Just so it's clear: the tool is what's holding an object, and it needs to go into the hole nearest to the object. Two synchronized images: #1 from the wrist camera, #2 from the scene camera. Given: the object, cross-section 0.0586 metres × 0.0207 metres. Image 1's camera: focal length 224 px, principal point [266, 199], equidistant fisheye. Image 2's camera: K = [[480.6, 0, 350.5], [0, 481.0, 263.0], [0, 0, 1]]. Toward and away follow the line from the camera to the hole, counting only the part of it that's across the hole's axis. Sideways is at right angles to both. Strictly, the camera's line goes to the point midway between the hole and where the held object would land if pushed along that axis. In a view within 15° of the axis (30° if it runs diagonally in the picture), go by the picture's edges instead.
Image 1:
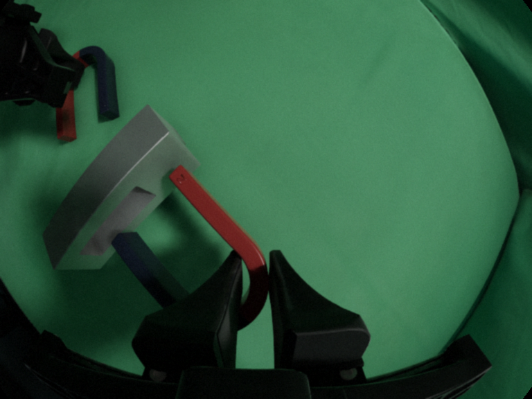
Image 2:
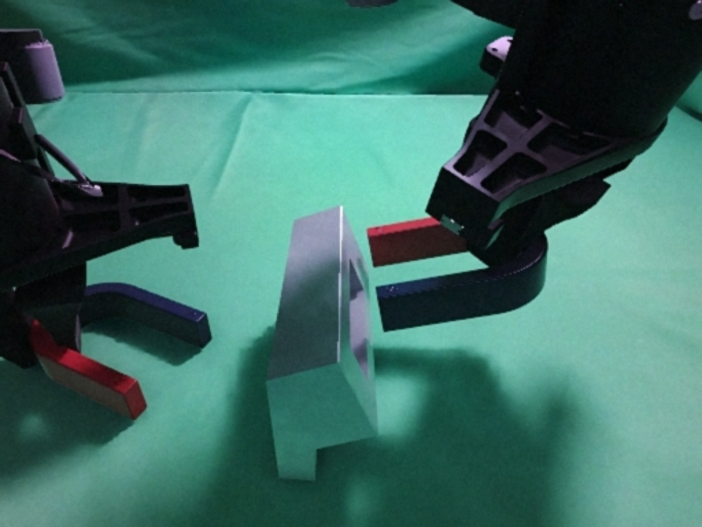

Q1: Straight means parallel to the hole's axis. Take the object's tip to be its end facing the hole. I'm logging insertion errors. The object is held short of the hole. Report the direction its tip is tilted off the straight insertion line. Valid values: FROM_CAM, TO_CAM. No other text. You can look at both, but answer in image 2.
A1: TO_CAM
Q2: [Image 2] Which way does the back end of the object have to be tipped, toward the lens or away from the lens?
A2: Toward the lens
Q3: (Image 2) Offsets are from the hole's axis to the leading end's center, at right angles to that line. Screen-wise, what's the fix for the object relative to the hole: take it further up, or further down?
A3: Take it further down on the screen.
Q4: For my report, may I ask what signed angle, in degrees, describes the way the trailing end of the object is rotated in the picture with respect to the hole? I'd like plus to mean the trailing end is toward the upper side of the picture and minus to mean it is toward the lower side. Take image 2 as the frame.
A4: -6.4°
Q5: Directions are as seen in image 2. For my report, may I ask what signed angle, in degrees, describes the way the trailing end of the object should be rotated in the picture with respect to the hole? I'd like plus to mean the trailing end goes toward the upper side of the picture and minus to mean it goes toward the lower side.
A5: +6.4°
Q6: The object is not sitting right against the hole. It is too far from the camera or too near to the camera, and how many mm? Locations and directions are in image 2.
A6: Too far from the camera, by 20.8 mm.
